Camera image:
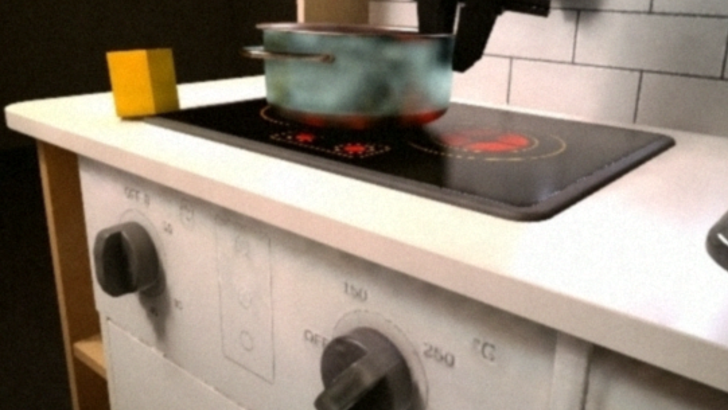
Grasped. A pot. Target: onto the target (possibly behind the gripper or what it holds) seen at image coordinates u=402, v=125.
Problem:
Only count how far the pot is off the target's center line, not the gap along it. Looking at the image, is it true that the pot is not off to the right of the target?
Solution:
Yes
